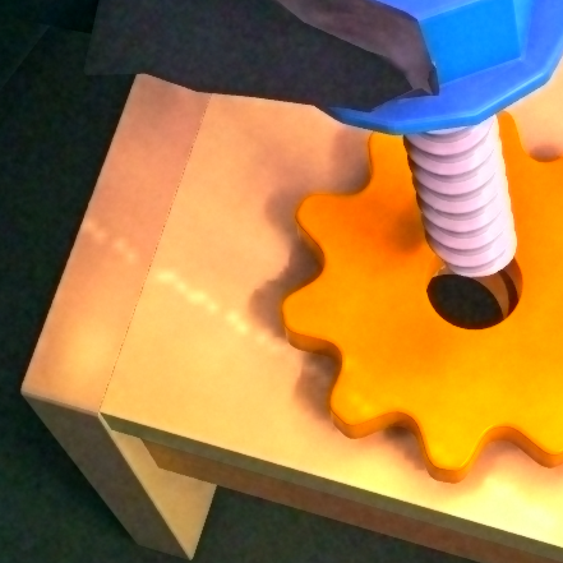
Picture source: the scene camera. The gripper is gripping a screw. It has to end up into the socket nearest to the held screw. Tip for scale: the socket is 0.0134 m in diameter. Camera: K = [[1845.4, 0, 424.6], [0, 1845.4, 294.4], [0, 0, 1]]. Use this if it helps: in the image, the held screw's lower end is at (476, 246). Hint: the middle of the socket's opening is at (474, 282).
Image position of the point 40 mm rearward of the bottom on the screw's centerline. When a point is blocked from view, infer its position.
(439, 50)
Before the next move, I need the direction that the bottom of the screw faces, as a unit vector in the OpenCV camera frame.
[0.13, 0.53, 0.84]
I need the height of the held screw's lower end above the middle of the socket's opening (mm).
16 mm
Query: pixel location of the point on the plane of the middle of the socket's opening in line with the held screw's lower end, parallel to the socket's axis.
(472, 282)
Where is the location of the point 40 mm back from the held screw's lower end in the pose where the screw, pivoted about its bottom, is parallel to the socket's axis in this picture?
(490, 132)
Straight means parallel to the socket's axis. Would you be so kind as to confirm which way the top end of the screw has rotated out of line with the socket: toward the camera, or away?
Away
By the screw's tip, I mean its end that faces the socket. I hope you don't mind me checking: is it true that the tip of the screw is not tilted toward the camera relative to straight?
No
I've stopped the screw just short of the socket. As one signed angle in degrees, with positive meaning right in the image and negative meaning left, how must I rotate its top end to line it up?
10.0°
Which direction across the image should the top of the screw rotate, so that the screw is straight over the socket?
Right
